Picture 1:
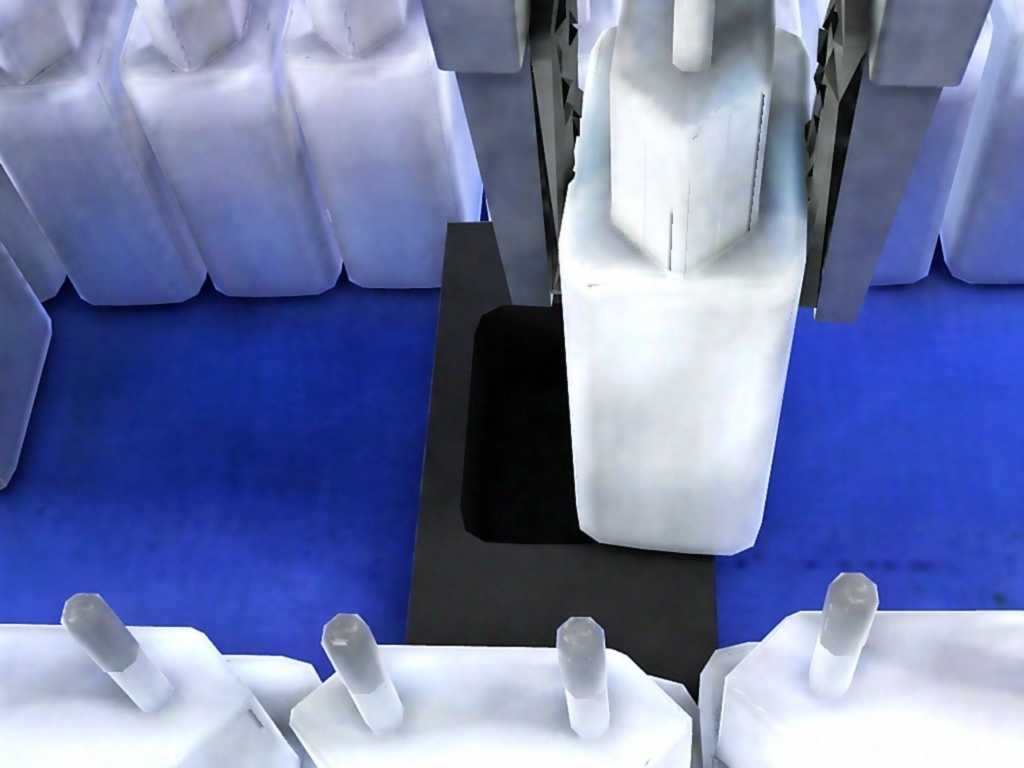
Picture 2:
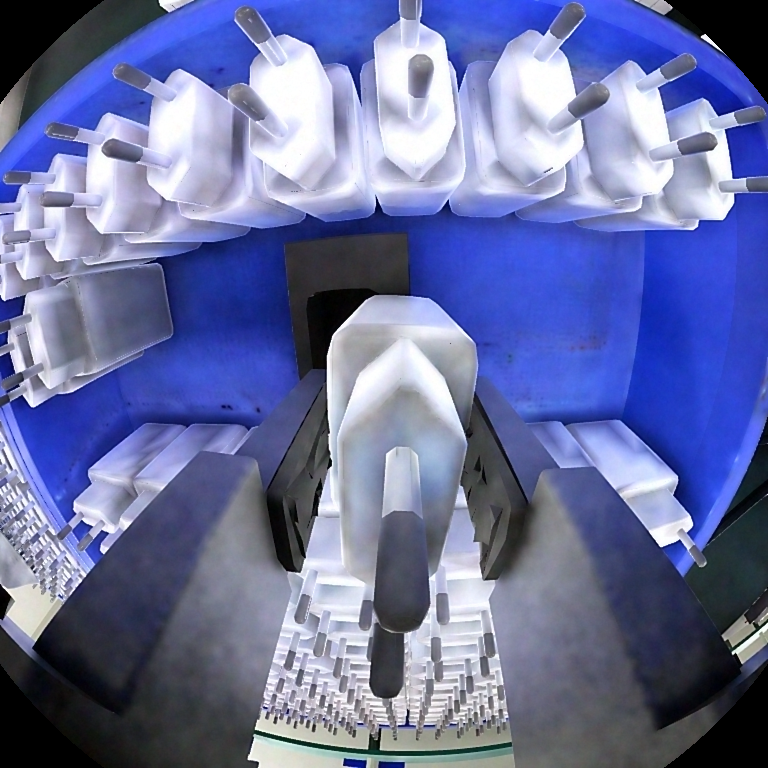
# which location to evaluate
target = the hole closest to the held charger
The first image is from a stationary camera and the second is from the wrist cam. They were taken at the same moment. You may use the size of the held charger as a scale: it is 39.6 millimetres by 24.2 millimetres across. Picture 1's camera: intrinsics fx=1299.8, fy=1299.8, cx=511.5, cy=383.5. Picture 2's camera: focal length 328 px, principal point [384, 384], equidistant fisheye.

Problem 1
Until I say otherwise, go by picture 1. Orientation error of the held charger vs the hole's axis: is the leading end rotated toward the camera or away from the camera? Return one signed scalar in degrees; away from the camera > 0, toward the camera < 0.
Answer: -1
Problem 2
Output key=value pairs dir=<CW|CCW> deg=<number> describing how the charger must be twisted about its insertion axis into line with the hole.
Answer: dir=CCW deg=6
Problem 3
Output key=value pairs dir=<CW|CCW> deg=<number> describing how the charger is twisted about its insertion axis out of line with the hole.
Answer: dir=CW deg=6
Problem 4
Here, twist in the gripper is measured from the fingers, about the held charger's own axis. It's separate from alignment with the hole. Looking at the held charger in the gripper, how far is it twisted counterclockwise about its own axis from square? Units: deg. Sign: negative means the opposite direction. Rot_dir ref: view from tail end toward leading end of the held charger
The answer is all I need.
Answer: -1
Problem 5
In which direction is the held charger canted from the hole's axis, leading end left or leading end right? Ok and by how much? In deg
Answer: Left, 1°
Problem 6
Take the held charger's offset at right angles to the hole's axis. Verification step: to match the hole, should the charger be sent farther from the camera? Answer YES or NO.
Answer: YES
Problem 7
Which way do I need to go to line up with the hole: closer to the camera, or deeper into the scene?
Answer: Deeper into the scene.
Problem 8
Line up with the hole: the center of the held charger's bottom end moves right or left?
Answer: Left
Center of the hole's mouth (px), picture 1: [554, 416]
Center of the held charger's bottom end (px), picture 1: [676, 427]
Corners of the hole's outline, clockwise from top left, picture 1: [476, 304], [642, 301], [644, 544], [457, 544]
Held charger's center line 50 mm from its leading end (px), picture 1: [689, 171]
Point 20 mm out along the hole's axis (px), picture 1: [544, 332]
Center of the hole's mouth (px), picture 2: [346, 349]
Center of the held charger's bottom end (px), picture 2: [398, 356]
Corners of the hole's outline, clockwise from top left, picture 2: [304, 292], [381, 286], [387, 404], [318, 405]
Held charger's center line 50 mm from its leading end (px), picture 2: [397, 430]
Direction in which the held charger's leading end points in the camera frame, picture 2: [0.04, -0.35, 0.94]
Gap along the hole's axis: 0.8 mm
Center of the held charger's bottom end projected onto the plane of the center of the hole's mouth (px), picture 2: [398, 355]
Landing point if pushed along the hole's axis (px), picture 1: [676, 430]
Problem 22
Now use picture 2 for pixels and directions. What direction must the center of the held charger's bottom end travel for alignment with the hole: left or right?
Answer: Left
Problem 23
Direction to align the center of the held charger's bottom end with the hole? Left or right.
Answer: Left
